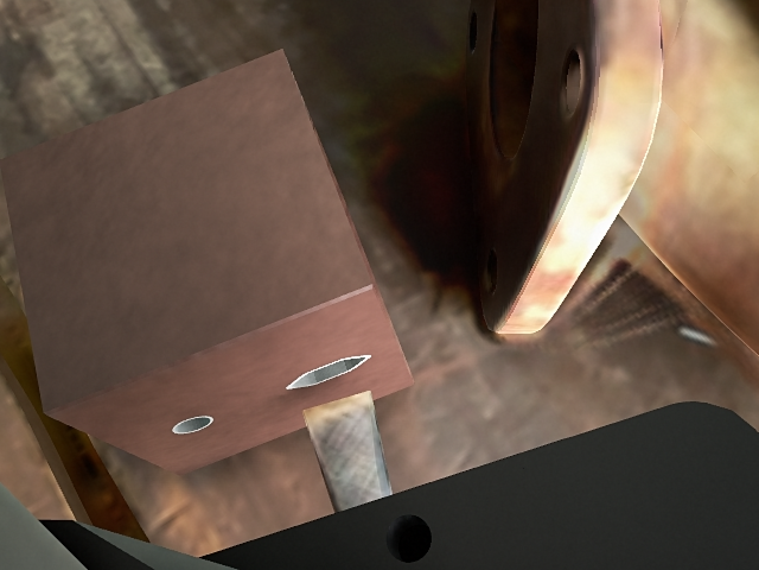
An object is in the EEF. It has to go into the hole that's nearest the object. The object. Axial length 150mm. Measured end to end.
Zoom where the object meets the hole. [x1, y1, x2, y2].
[220, 290, 400, 470]
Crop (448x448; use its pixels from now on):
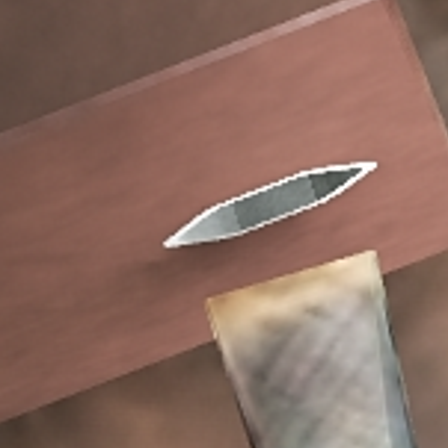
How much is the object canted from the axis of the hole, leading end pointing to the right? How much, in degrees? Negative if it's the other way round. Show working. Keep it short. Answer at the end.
Leading end at [289, 276]
10 mm back along its center line: [316, 374]
If it were straight, that would be at [324, 376]
The difference has a component of 6.7 px to the left
At about 11.19 px/mm, that's 6.7 / 11.19 = 0.6 mm
Its tail end leans asin(0.6 / 10) = 3° that way, so its leading end points to the right
Answer: 3
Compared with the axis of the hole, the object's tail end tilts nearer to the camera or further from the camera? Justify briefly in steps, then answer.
Leading end at [289, 276]
10 mm back along its center line: [316, 374]
If it were straight, that would be at [324, 376]
The difference has a component of 3.6 px nearer to the camera
At about 2.91 px/mm, that's 3.6 / 2.91 = 1.2 mm
Its tail end leans asin(1.2 / 10) = 7° that way, so its leading end points further from the camera
Answer: nearer
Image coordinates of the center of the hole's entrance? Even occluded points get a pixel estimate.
[270, 204]
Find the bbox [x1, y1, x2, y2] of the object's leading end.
[202, 248, 376, 305]
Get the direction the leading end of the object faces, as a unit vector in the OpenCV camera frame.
[-0.26, -0.81, 0.53]
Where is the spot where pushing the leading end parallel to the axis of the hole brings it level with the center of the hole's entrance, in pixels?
[265, 206]
